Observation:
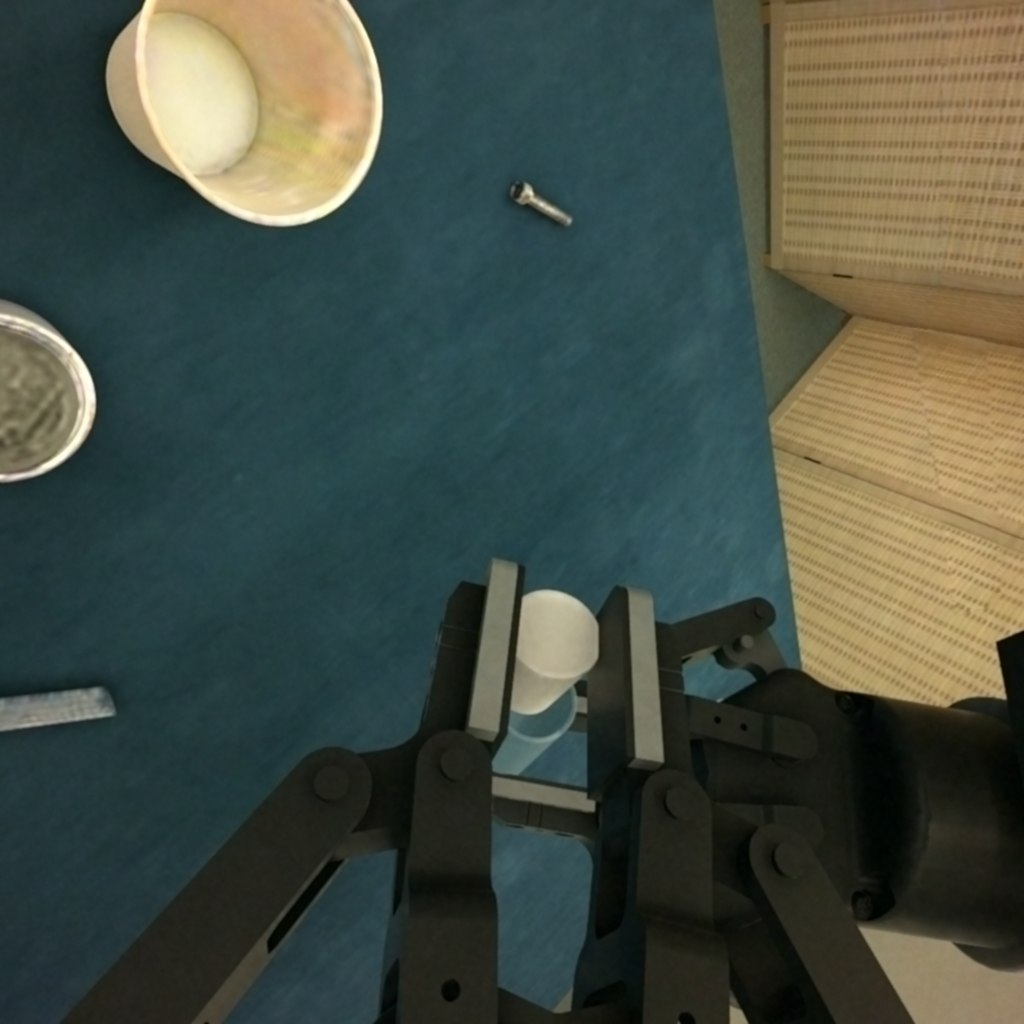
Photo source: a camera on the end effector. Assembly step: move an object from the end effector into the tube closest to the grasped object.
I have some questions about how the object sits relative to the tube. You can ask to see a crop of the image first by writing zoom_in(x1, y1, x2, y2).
zoom_in(450, 590, 640, 780)
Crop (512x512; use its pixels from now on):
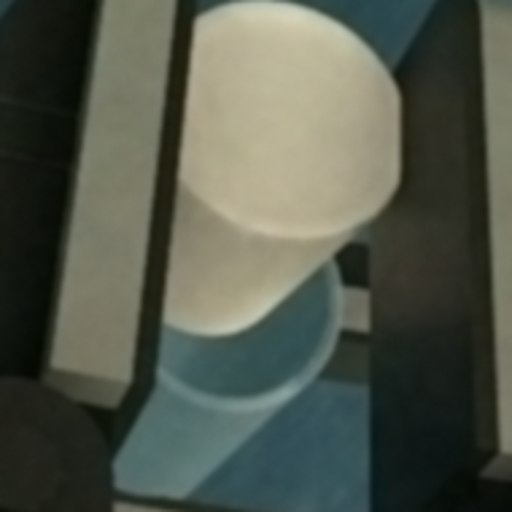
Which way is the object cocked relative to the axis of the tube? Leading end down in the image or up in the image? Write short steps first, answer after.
Leading end at [200, 254]
20 mm back along its center line: [261, 149]
If it were straight, that would be at [240, 190]
The difference has a component of 43.1 px up in the image
At about 12.33 px/mm, that's 43.1 / 12.33 = 3.5 mm
Its tail end leans asin(3.5 / 20) = 10° that way, so its leading end points down in the image
Final answer: Down
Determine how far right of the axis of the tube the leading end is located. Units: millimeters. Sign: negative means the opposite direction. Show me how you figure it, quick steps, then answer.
Leading end at [200, 254], tube at [233, 293]
Gap along the axis ≈ 12.9 mm
Pushed straight in, it lands at [177, 289]
Its miss has a component of 55.2 px left
Scale that way ≈ 10.59 px/mm
Offset = 55.2 / 10.59 = 5.2 mm
Final answer: -5.2
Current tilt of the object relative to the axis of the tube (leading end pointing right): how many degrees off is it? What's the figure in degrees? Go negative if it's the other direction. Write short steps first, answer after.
Leading end at [200, 254]
20 mm back along its center line: [261, 149]
If it were straight, that would be at [240, 190]
The difference has a component of 22.3 px right
At about 12.45 px/mm, that's 22.3 / 12.45 = 1.8 mm
Its tail end leans asin(1.8 / 20) = 5° that way, so its leading end points left
Final answer: -5
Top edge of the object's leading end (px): [195, 174]
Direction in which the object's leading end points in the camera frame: [-0.23, 0.60, 0.77]
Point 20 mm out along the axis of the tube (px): [274, 237]
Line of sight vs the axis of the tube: 17°
